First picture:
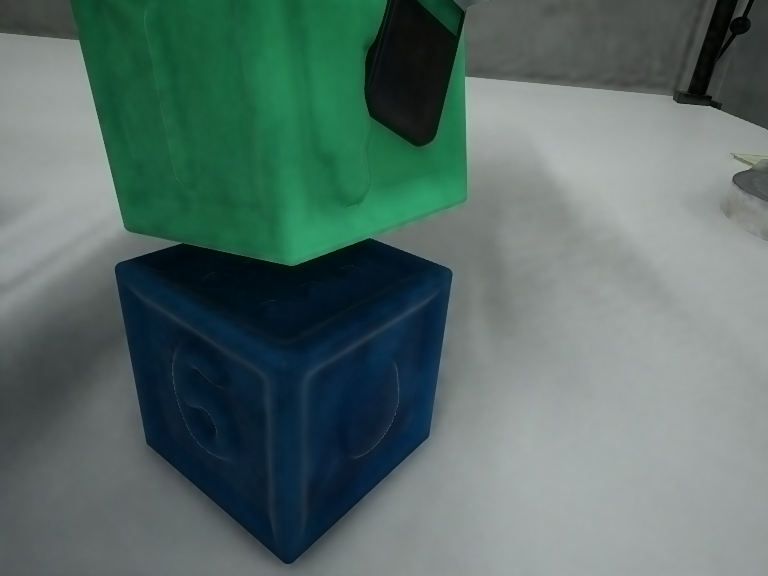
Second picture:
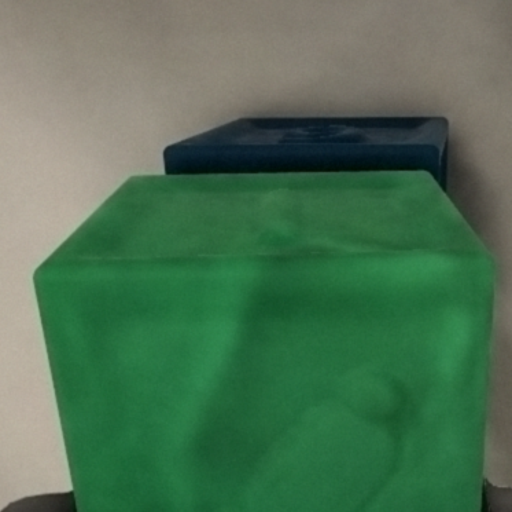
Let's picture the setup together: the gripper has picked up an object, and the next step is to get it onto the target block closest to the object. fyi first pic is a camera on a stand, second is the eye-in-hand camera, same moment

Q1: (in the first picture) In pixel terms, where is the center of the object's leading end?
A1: (300, 217)
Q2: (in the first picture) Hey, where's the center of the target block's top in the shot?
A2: (290, 265)
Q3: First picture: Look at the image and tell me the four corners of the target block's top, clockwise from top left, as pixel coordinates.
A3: (110, 262), (294, 205), (456, 267), (284, 367)
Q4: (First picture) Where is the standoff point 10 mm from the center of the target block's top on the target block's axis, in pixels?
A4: (290, 224)
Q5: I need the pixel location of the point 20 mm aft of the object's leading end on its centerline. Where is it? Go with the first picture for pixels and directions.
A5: (288, 123)
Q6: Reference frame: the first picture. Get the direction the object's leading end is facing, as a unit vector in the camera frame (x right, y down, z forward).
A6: [0.07, 0.94, 0.34]
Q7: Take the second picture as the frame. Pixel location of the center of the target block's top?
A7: (303, 281)
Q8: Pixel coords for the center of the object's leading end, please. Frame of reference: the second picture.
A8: (288, 310)
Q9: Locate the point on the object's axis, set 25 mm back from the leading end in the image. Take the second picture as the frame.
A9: (285, 367)
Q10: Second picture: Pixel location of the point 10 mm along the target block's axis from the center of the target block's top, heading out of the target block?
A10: (292, 297)
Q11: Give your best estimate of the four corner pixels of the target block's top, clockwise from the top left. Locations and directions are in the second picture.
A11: (158, 145), (439, 145), (435, 406), (188, 395)
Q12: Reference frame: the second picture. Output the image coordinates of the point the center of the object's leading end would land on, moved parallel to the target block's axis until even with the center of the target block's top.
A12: (300, 292)
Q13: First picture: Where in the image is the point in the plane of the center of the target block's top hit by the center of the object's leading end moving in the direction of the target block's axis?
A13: (300, 262)
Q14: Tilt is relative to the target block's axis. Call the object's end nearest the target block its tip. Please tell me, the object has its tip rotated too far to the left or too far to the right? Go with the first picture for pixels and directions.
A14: Too far to the right.
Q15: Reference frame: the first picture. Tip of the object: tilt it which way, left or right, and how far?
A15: 7° to the left
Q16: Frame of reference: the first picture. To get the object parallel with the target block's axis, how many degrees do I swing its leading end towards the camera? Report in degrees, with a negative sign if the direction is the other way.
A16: -9
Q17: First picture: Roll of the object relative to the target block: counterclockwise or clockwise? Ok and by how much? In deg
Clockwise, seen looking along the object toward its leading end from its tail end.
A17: 1 degree clockwise
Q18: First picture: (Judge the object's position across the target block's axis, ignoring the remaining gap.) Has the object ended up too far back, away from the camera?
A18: Yes
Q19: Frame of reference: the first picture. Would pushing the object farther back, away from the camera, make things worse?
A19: Yes
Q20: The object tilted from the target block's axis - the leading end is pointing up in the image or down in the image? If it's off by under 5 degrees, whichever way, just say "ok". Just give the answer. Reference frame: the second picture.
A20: ok
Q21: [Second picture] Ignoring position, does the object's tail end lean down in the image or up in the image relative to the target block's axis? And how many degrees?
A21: 1 degree down
